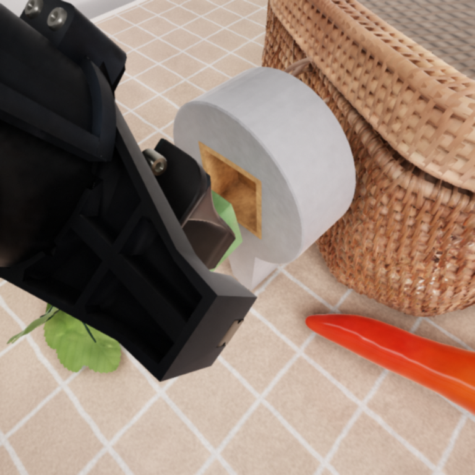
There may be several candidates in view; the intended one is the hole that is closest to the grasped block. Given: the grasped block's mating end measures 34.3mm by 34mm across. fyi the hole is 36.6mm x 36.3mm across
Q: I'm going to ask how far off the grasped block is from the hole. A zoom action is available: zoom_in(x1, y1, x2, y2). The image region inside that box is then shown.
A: zoom_in(160, 100, 350, 290)
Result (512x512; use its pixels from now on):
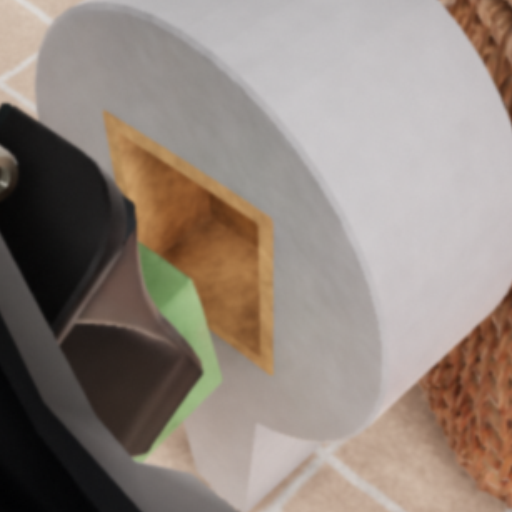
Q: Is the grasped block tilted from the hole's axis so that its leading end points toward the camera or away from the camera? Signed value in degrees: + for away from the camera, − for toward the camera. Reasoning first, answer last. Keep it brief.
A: If it were straight, the grasped block would be seen about 67° from end-on
It's seen about 74° from end-on
Its rear end leans 74 - 67 = 7° away from the camera, so its leading end points toward the camera
Answer: -7
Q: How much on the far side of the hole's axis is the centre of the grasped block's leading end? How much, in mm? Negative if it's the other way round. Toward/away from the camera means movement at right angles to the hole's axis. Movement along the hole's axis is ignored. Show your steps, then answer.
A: Leading end at (148, 286), hole at (191, 248)
Gap along the axis ≈ 10.9 mm
Pushed straight in, it lands at (190, 255)
Its miss has a component of 4.6 px away from the camera
Scale that way ≈ 2.3 px/mm
Offset = 4.6 / 2.3 = 2.0 mm
Answer: +2.0
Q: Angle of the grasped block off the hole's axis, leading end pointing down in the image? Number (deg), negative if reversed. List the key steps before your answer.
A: Leading end at (148, 286)
10 mm back along its center line: (110, 322)
If it were straight, that would be at (108, 316)
The difference has a component of 6.5 px down in the image
At about 5.47 px/mm, that's 6.5 / 5.47 = 1.2 mm
Its rear end leans asin(1.2 / 10) = 7° that way, so its leading end points up in the image
Answer: -7
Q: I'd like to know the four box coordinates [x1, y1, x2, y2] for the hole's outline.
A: [115, 129, 261, 358]
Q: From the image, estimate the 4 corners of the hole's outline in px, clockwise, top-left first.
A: (115, 129), (257, 222), (261, 358), (140, 267)
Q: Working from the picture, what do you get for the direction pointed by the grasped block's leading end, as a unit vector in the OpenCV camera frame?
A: [0.68, -0.69, 0.25]
